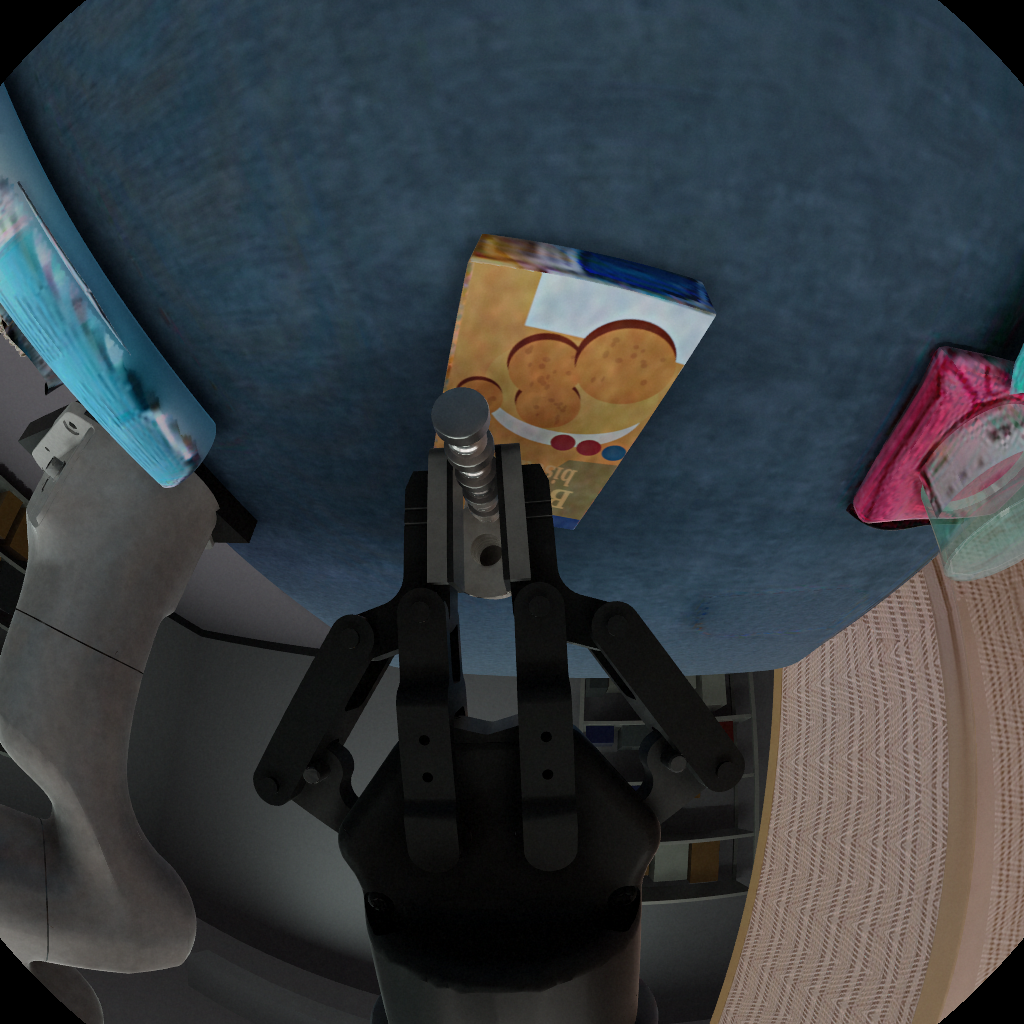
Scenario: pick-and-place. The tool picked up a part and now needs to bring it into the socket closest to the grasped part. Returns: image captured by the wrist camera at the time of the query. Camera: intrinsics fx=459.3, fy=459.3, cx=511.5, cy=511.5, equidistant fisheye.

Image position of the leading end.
(488, 512)
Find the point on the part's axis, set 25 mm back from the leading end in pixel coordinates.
(482, 492)
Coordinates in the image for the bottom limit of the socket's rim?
(486, 566)
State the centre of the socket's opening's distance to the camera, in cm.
19.0 cm
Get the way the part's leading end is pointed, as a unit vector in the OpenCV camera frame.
[0.02, 0.25, 0.97]
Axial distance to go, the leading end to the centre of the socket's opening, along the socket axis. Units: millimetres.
Hard to tell when looking along the axis: roughly 6 to 26 mm. A look from the side would help.
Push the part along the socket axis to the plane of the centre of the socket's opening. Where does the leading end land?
(492, 523)
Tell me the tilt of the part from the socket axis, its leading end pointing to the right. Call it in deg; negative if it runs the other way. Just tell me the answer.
-1
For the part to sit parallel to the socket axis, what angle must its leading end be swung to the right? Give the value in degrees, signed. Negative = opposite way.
1
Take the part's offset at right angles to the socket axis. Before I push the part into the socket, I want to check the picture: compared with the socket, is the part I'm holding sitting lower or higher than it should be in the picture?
higher
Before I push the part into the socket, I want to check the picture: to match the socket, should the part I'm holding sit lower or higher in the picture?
lower
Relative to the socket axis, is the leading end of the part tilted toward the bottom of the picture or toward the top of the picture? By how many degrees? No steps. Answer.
Down, 3 degrees
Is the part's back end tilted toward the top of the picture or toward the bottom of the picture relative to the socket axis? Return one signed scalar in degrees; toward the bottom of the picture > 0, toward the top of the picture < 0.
-3
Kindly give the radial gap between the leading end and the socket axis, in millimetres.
11 mm
